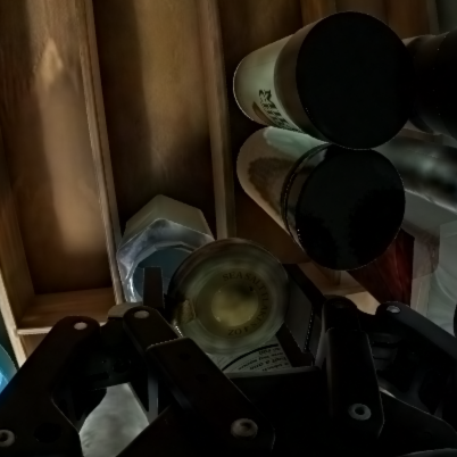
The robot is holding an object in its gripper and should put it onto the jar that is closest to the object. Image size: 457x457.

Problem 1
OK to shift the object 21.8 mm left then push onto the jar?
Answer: No. Tilt the object's rear end 3° away from the camera, pivoting on its leading end. Then make that move, and push it straight on.
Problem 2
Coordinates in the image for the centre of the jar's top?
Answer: [173, 290]
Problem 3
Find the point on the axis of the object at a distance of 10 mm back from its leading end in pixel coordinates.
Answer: [233, 308]
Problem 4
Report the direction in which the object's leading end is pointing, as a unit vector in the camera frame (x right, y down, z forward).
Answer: [-0.04, -0.27, 0.96]
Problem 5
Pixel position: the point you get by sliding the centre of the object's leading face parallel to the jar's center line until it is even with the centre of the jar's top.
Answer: [220, 276]
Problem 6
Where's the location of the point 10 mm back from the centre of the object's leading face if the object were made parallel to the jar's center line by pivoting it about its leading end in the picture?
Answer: [233, 309]
